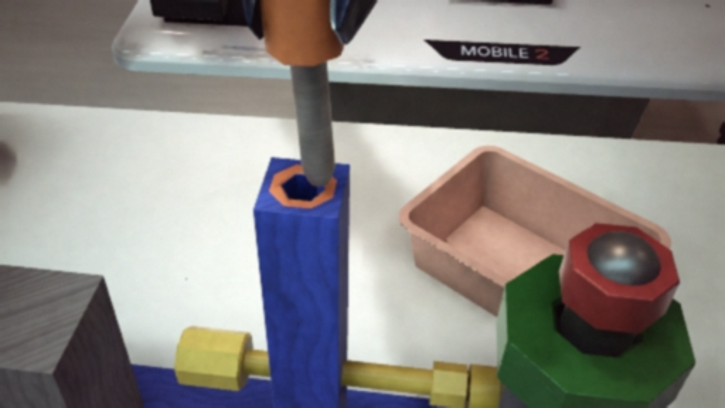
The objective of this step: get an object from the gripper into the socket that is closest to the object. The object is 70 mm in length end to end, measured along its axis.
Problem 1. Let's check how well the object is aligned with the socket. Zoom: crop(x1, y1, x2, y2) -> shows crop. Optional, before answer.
crop(210, 70, 430, 290)
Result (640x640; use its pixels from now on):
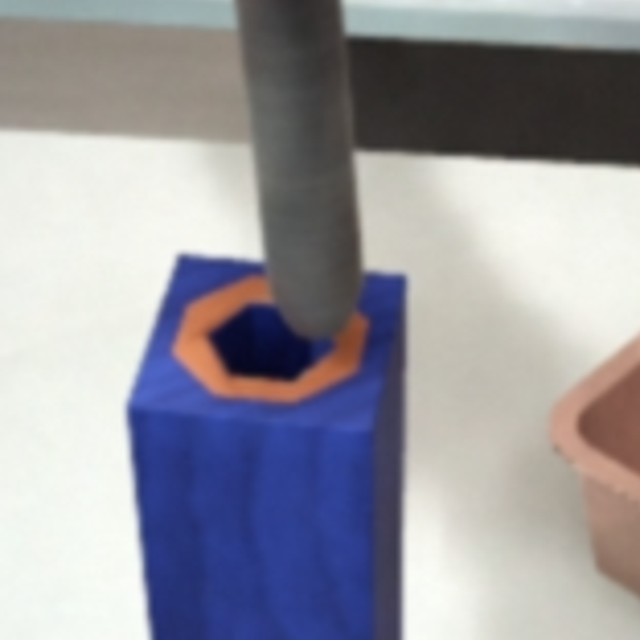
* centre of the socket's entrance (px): (271, 337)
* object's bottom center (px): (319, 321)
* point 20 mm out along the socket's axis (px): (264, 187)
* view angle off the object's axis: 52 deg
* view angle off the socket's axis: 50 deg
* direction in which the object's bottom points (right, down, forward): [0.04, 0.77, 0.64]
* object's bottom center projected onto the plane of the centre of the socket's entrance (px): (320, 364)
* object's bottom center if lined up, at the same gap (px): (269, 294)
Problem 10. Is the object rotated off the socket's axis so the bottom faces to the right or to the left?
right
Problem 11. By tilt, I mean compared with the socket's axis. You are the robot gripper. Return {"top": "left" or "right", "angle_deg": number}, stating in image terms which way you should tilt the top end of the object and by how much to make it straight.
{"top": "right", "angle_deg": 3}
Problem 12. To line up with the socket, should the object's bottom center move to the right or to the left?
left
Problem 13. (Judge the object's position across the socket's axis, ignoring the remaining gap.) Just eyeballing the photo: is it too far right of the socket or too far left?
It's too far right.
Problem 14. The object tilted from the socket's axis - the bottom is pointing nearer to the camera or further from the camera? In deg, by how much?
nearer, 2 deg
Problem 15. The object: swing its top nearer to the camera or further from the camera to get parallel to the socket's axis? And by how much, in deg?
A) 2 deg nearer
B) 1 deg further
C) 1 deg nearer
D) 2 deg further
A
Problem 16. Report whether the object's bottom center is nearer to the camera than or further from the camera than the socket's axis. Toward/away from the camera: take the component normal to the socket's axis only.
nearer
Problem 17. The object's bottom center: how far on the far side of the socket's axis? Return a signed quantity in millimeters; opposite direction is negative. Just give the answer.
-5
